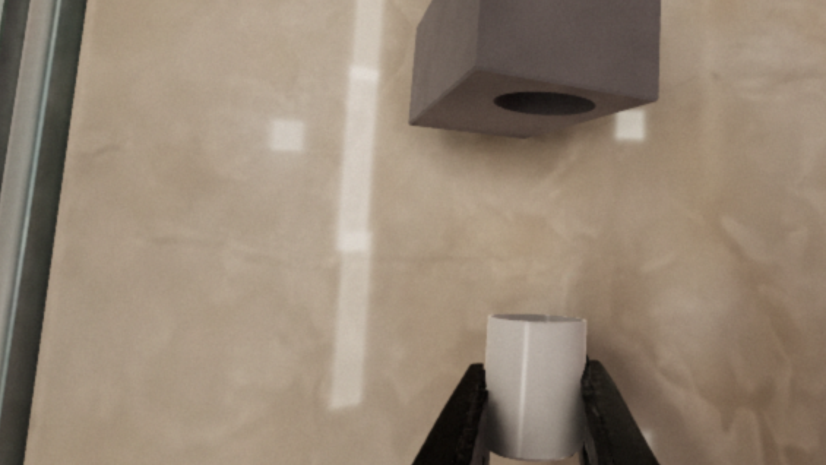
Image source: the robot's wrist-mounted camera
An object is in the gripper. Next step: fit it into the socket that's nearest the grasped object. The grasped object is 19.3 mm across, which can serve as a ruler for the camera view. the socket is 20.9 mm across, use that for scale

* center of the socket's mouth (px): (544, 104)
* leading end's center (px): (537, 317)
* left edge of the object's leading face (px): (488, 315)
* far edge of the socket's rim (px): (544, 115)
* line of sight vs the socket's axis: 77°
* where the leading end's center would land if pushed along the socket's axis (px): (548, 106)
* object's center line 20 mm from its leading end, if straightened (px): (531, 425)

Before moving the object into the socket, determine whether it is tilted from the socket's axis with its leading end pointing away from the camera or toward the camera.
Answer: away

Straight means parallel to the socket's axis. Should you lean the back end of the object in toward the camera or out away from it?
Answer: away

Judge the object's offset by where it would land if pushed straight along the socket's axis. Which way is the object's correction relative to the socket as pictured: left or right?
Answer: Left

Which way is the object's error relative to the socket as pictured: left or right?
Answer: Right
